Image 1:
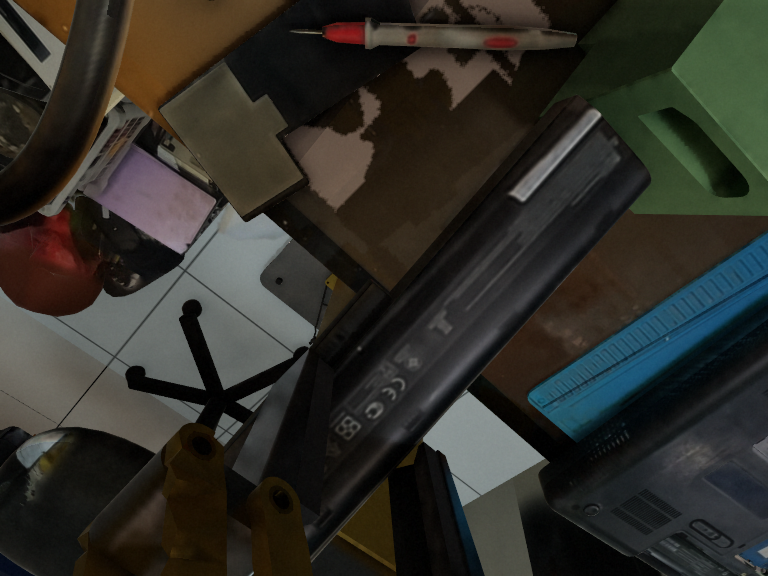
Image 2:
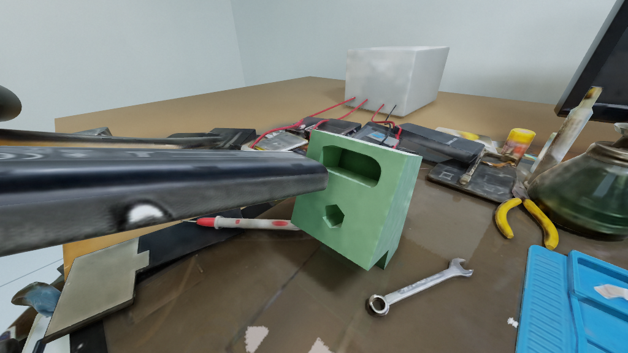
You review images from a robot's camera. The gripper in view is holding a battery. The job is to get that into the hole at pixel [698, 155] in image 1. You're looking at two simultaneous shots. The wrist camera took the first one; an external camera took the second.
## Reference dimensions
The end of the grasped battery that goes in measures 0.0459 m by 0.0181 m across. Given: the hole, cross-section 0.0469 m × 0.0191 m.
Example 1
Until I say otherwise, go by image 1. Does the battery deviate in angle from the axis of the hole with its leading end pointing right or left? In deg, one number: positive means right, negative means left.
+4
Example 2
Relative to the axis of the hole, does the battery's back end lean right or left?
left
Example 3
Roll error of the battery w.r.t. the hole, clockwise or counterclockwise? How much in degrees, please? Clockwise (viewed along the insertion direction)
0 degrees
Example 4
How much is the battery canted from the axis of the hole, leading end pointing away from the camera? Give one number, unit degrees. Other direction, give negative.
-1
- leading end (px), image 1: (608, 142)
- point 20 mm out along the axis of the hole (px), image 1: (663, 200)
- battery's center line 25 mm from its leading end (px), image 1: (562, 194)
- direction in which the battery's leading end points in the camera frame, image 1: [0.66, -0.75, -0.05]
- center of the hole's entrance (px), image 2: (347, 164)
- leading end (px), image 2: (303, 168)
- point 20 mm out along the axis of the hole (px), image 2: (332, 164)
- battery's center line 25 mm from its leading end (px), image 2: (276, 170)
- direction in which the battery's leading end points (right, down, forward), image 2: [0.64, -0.08, 0.76]
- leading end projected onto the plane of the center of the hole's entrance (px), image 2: (314, 168)
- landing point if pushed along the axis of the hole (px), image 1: (630, 113)
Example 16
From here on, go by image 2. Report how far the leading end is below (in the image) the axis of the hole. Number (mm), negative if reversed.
+2.2
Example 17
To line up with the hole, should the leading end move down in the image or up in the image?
up
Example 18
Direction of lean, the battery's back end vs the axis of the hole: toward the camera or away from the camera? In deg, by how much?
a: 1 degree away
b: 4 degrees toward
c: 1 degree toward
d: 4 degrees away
d
